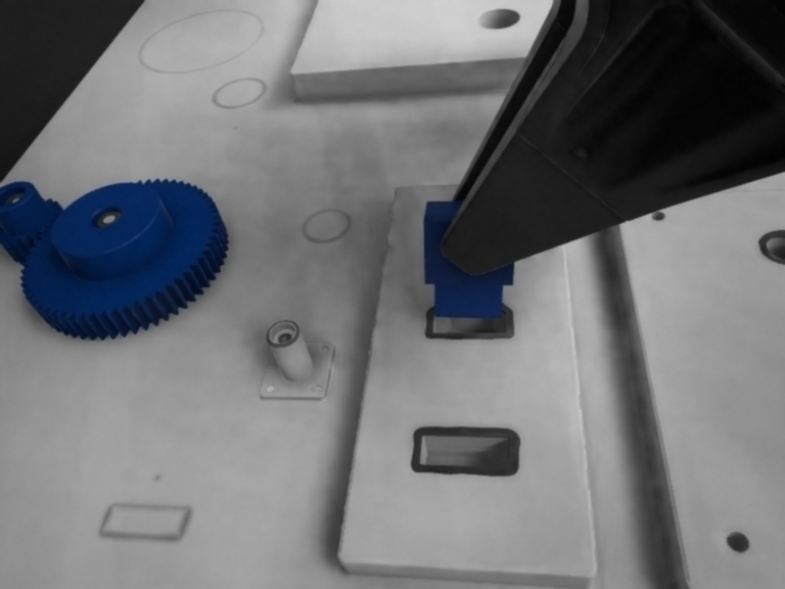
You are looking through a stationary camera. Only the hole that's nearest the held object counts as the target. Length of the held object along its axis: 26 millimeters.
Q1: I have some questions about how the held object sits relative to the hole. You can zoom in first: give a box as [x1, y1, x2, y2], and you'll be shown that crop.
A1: [410, 230, 550, 370]
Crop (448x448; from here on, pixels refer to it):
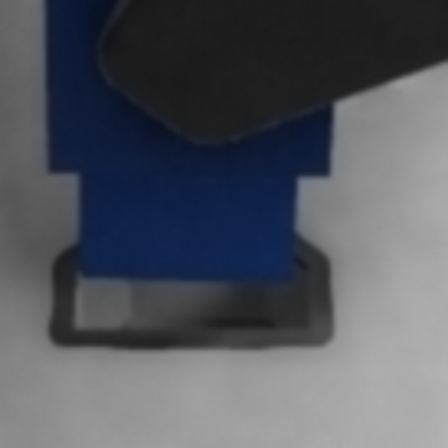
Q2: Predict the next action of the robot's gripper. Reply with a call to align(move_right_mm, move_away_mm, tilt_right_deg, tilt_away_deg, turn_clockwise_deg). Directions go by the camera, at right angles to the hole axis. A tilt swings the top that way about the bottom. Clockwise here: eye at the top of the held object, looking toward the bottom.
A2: align(0.3, 0.0, -4, -19, 0)
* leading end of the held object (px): [186, 253]
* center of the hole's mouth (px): [191, 279]
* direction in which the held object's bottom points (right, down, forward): [0.04, 0.87, 0.49]
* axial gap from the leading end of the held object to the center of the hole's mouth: 3 mm
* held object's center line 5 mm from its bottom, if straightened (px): [183, 211]
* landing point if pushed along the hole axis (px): [188, 279]
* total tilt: 20 degrees
